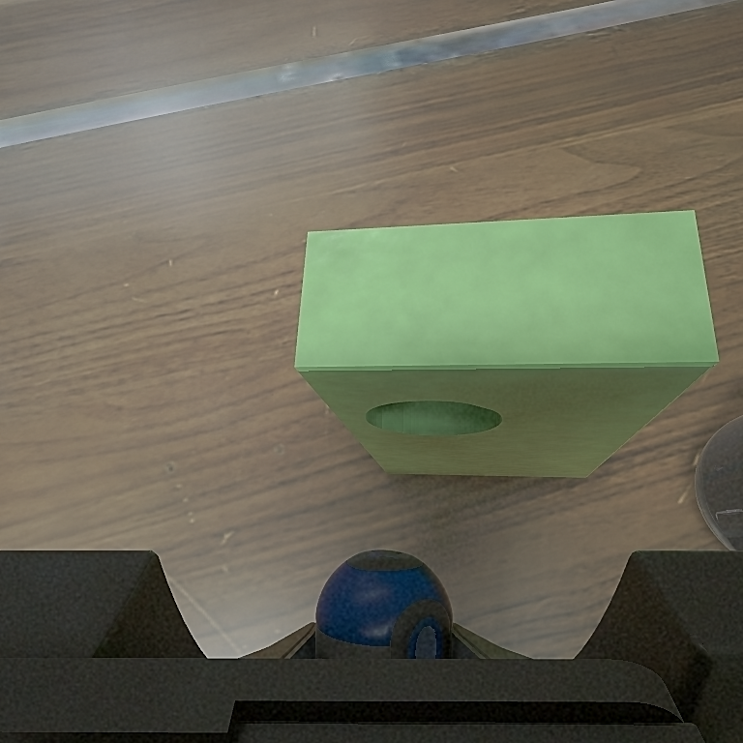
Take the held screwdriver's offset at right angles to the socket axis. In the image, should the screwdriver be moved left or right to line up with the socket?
Right
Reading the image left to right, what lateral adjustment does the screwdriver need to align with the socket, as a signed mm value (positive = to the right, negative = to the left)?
+11.1 mm
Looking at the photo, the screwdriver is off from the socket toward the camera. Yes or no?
No
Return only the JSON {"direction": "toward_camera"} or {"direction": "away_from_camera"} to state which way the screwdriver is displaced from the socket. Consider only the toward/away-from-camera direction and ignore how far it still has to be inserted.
{"direction": "away_from_camera"}
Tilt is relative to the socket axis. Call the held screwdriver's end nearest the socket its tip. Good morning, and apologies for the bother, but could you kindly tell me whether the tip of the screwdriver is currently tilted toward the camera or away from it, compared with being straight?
Toward
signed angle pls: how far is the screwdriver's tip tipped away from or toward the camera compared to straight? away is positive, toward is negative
-14°
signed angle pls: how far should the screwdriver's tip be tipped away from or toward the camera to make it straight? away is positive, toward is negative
+14°
